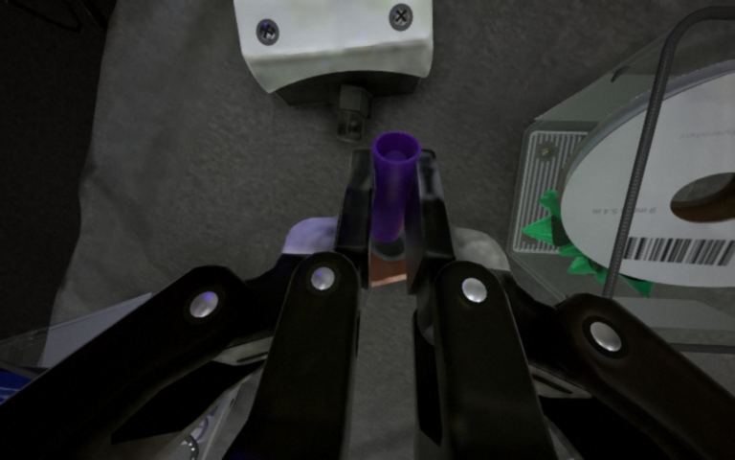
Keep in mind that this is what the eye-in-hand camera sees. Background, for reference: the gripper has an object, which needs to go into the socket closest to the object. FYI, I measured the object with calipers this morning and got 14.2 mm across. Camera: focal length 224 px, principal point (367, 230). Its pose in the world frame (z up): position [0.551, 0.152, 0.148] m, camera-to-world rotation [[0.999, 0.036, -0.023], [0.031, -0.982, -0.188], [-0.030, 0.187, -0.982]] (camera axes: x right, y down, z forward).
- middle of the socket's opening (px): (390, 237)
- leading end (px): (385, 229)
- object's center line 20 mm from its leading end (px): (389, 201)
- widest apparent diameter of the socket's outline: 38 px
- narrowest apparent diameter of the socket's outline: 36 px
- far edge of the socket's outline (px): (394, 220)
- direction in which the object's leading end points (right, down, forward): [0.00, 0.51, 0.86]
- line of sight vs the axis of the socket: 18°
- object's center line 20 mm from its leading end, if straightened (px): (389, 210)
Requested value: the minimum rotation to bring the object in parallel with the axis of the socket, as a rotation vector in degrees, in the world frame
[11, 0, 0]
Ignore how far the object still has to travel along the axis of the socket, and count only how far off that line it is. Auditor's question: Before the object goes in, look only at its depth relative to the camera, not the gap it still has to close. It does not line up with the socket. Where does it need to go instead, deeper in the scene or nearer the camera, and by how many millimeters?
Nearer the camera, 2.0 mm
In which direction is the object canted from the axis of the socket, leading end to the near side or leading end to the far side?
near side
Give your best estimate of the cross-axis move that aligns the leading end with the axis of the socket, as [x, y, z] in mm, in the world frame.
[2.8, -2.3, 1.3]
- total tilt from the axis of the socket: 11°
